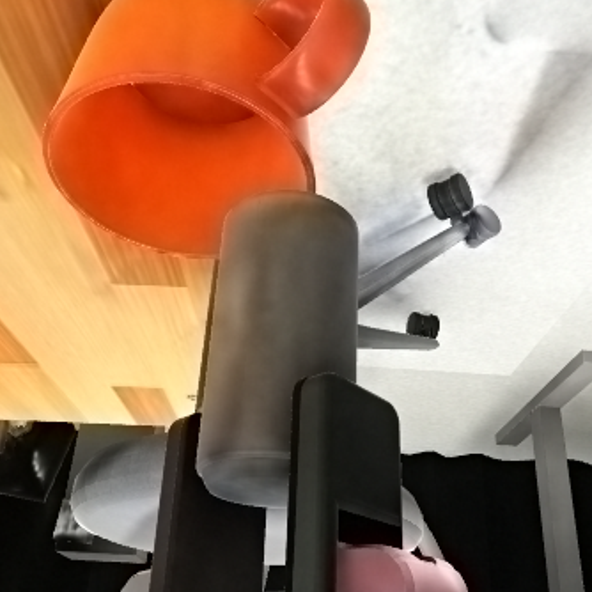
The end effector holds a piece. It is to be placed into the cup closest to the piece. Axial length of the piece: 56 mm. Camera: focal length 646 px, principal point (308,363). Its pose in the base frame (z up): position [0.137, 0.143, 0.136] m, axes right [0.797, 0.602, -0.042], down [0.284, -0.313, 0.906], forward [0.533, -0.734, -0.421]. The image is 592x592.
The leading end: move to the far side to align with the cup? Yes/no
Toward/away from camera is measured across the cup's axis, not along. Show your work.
Leading end at (291,232), cup at (182,185)
Gap along the axis ≈ 12.3 mm
Pushed straight in, it lands at (294,185)
Its miss has a component of 15.7 px to the near side
Scale that way ≈ 3.03 px/mm
Offset = 15.7 / 3.03 = 5.2 mm
So: Yes
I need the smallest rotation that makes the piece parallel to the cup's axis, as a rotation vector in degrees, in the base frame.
[0, 0, 0]
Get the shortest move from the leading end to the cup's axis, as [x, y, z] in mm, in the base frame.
[-18.9, -15.6, 0.0]
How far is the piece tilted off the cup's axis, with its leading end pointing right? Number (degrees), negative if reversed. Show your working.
Leading end at (291,232)
50 mm back along its center line: (276,465)
If it were straight, that would be at (276,465)
The difference has a component of 0.2 px left
At about 5.66 px/mm, that's 0.2 / 5.66 = 0.0 mm
Its rear end leans asin(0.0 / 50) = 0° that way
So: 0
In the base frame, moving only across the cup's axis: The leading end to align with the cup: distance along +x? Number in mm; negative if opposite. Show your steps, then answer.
Move right ≈ -23.9 mm, along [0.89, 0.46, 0.00]
Move to the far side ≈ 5.2 mm, along [0.46, -0.89, 0.00]
x: -23.9 × 0.89 + 5.2 × 0.46 = -18.9 mm
So: -18.9
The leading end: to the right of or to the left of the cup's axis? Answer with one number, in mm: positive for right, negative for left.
23.9
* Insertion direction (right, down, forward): [0.04, -0.91, 0.42]
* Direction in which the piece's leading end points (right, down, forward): [0.04, -0.91, 0.42]
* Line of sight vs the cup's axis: 51°
